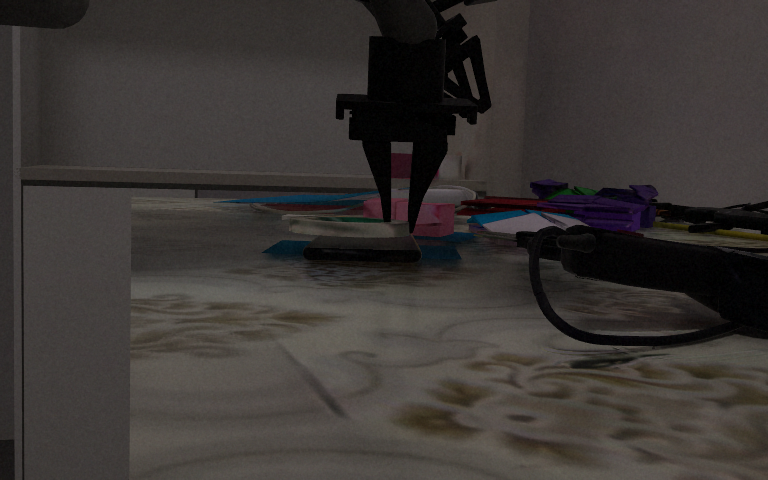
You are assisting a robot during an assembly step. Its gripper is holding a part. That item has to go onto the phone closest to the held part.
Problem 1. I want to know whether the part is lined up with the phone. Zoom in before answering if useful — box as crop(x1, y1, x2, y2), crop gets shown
crop(180, 140, 430, 390)
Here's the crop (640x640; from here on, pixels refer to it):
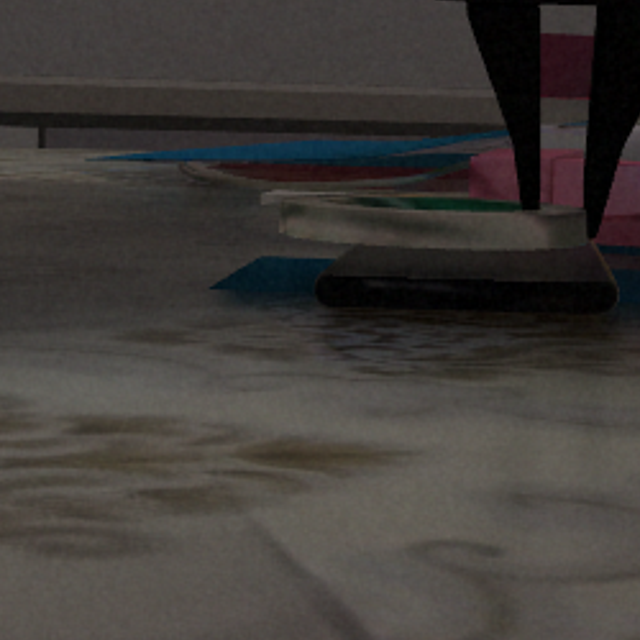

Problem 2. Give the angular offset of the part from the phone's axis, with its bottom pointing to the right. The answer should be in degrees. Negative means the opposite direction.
0

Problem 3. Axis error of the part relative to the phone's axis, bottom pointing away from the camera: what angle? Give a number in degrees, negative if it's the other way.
-1

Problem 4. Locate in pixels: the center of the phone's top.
(472, 251)

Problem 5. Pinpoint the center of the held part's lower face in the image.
(433, 236)

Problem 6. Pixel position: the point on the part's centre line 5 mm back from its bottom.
(434, 220)

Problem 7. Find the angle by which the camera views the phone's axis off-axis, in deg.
85 degrees

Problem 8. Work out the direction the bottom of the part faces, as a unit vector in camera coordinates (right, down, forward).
[-0.04, 1.00, 0.08]

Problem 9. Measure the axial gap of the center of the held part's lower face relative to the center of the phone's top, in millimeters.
6.2 mm

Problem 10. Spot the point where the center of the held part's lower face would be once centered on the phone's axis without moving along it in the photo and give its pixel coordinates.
(473, 232)

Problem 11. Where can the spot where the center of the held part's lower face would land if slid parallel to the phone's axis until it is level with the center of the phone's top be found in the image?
(433, 256)

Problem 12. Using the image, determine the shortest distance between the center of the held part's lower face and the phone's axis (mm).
24.6 mm
